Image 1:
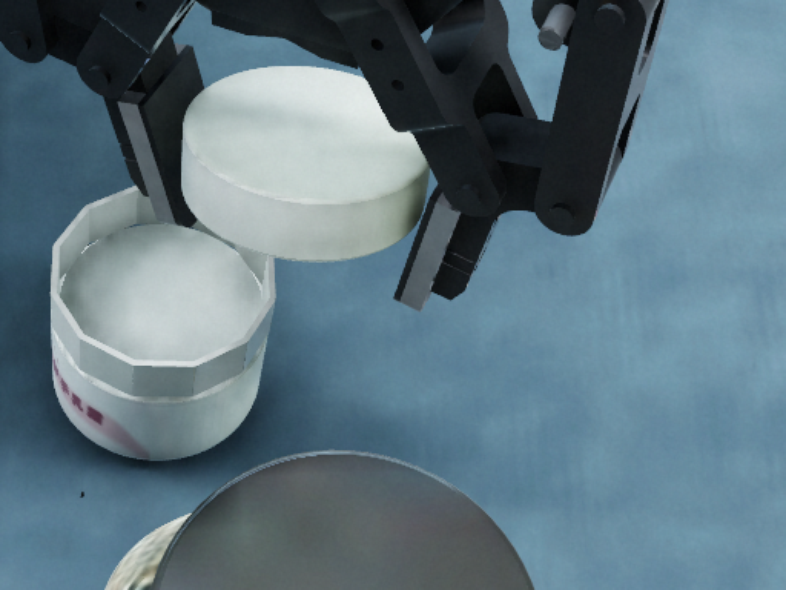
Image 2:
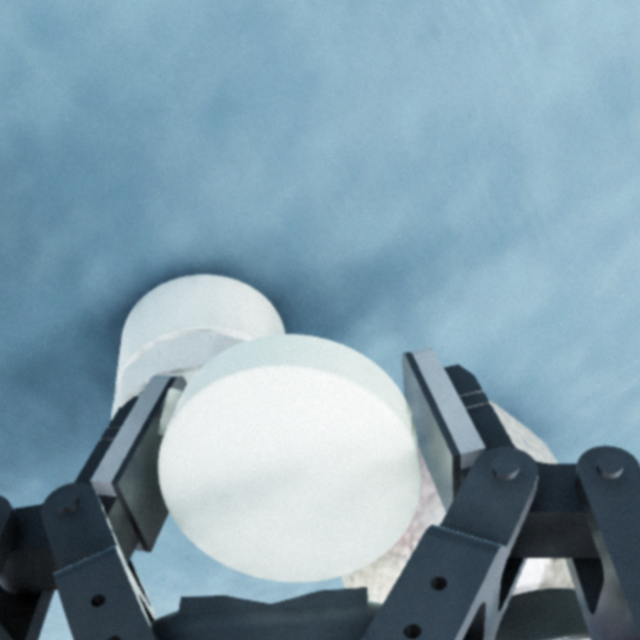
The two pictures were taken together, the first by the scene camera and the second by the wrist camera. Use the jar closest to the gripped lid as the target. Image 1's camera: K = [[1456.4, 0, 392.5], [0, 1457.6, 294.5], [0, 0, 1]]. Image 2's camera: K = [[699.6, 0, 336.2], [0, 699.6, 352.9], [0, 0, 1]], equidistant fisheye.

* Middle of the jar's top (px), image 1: (164, 272)
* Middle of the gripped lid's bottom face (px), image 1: (303, 189)
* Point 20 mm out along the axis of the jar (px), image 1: (168, 219)
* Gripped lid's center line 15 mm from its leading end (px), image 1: (309, 131)
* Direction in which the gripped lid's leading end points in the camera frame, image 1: [-0.12, 0.78, 0.62]
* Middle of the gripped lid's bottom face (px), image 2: (293, 445)
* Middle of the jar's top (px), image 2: (206, 440)
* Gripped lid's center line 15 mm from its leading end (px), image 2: (288, 485)
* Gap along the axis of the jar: 25.9 mm
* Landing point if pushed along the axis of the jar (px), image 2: (281, 371)
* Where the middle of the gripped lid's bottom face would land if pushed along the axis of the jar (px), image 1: (290, 258)
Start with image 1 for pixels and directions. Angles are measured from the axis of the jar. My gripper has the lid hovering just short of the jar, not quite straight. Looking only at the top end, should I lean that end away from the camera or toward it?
Toward the camera.
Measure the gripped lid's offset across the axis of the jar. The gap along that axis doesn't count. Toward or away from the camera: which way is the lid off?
Away from the camera
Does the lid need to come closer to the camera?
Yes.
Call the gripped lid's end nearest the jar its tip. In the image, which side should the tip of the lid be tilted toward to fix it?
Left
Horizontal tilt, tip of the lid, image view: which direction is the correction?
Left
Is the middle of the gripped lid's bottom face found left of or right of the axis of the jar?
Right
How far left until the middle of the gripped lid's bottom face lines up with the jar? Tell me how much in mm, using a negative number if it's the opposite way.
28.4
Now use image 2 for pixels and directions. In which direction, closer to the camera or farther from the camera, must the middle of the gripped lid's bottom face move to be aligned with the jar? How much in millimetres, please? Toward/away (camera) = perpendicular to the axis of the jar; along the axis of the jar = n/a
Farther, 21.3 mm
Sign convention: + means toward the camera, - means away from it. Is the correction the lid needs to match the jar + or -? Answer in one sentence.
The correction is -.
